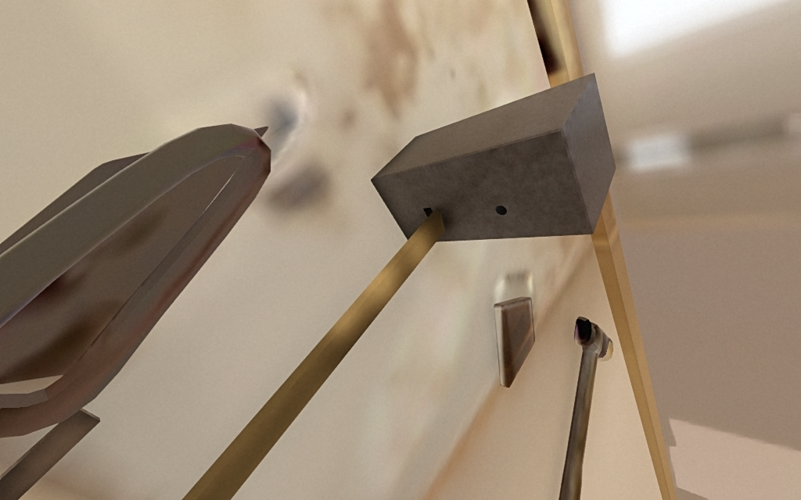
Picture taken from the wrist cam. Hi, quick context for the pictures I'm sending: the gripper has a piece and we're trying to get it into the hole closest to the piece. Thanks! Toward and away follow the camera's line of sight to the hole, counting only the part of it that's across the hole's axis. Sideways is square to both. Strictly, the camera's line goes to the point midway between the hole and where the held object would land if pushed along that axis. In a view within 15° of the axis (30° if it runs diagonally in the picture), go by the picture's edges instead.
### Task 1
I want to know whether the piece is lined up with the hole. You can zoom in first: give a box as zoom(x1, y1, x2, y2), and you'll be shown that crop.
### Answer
zoom(380, 180, 490, 290)
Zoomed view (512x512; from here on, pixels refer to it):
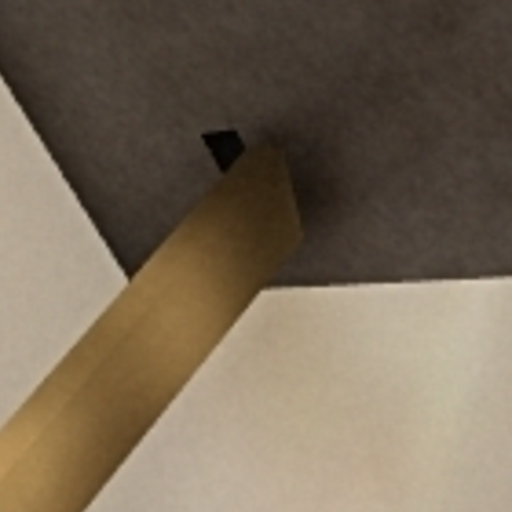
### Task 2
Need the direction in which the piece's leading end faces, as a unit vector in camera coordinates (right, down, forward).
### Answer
[0.56, -0.64, 0.53]
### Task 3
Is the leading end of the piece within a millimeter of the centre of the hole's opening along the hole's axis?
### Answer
Yes
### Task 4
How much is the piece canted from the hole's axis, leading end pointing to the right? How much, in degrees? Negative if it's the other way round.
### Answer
2
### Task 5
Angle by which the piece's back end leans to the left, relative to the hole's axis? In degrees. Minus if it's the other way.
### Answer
2
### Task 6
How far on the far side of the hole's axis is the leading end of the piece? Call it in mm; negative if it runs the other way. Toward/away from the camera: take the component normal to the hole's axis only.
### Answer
-2
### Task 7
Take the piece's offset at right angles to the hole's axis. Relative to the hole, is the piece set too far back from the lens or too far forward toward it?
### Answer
Too far forward toward the lens, 2 mm.
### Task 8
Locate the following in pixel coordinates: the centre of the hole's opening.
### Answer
(244, 179)
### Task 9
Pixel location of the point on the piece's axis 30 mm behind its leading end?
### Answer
(65, 445)
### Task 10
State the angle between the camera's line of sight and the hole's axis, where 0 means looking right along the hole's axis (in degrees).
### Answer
50 deg
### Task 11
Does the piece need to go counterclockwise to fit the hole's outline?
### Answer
Yes
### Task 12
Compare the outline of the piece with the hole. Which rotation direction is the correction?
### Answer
Counterclockwise
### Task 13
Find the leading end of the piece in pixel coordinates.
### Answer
(277, 191)
